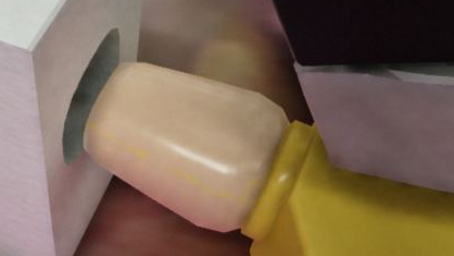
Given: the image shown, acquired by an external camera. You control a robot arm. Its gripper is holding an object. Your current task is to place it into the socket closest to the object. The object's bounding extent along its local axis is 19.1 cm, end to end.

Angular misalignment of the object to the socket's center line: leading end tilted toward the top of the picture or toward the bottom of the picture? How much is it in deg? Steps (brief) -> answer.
Leading end at (100,104)
50 mm back along its center line: (342,209)
If it were straight, that would be at (350,192)
The difference has a component of 19.7 px toward the bottom of the picture
At about 5.45 px/mm, that's 19.7 / 5.45 = 3.6 mm
Its back end leans asin(3.6 / 50) = 4° that way, so its leading end points toward the top of the picture
=> Up, 4 degrees

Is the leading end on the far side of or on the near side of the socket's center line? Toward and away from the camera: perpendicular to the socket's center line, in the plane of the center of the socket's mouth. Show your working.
Leading end at (100,104), socket at (92,97)
Gap along the axis ≈ 0.8 mm
Pushed straight in, it lands at (96,103)
Its miss has a component of 5.3 px to the far side
Scale that way ≈ 1.18 px/mm
Offset = 5.3 / 1.18 = 4.5 mm
=> Far side

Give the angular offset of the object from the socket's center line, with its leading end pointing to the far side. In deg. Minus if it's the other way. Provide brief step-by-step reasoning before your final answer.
If it were straight, the object would be seen about 76° from end-on
It's seen about 77° from end-on
Its back end leans 77 - 76 = 1° to the far side, so its leading end points to the near side
=> -1
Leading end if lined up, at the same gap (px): (96,99)
